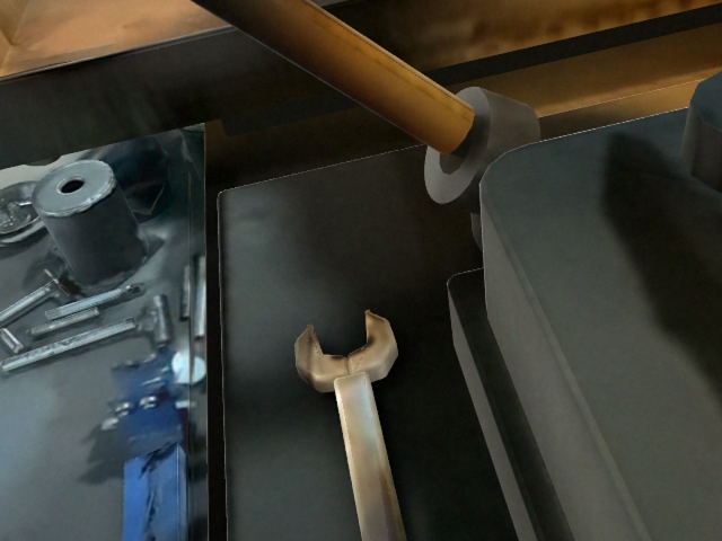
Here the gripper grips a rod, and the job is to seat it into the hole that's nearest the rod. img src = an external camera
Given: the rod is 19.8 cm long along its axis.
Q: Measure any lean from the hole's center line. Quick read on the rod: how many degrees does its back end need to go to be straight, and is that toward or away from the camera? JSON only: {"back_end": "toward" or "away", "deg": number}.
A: {"back_end": "toward", "deg": 4.6}
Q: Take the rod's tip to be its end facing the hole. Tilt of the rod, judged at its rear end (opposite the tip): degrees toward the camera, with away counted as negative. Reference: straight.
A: -4.6°
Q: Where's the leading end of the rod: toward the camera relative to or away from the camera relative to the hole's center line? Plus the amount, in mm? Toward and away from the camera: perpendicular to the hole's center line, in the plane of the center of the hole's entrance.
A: 6 mm toward
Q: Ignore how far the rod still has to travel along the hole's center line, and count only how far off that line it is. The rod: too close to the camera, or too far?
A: Too close
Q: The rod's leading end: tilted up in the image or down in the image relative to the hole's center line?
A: down
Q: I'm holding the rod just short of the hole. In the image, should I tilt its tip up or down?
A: Up
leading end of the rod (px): (456, 130)
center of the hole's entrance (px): (455, 145)
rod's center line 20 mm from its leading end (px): (387, 86)
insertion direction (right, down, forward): [0.90, 0.19, 0.40]
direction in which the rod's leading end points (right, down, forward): [0.83, 0.42, 0.37]
